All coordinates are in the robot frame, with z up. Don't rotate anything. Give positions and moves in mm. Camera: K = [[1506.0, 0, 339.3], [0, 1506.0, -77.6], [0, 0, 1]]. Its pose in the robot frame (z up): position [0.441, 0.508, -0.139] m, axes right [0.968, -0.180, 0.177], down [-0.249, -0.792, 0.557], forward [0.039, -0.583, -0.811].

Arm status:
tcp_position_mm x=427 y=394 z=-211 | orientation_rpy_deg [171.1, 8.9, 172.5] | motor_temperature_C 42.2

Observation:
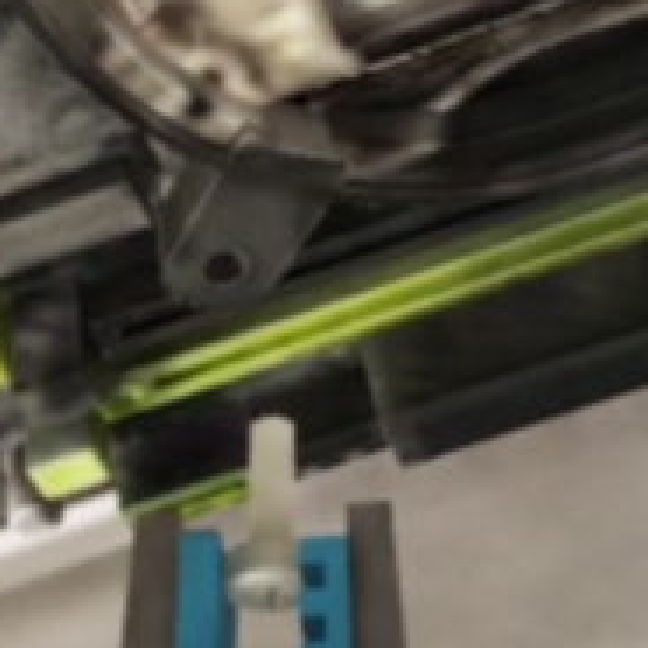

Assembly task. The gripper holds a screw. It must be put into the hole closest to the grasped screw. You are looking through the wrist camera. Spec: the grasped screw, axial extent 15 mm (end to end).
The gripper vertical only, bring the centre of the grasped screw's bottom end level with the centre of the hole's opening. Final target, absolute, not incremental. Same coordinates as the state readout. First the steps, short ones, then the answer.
Now at x=427 y=394 z=-211
Move by x=0 y=0 z=-17
x: 427 + 0 = 427
y: 394 + 0 = 394
z: -211 - 17 = -228
=> x=427 y=394 z=-228
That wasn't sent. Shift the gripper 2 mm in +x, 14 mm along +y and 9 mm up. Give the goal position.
x=429 y=408 z=-202
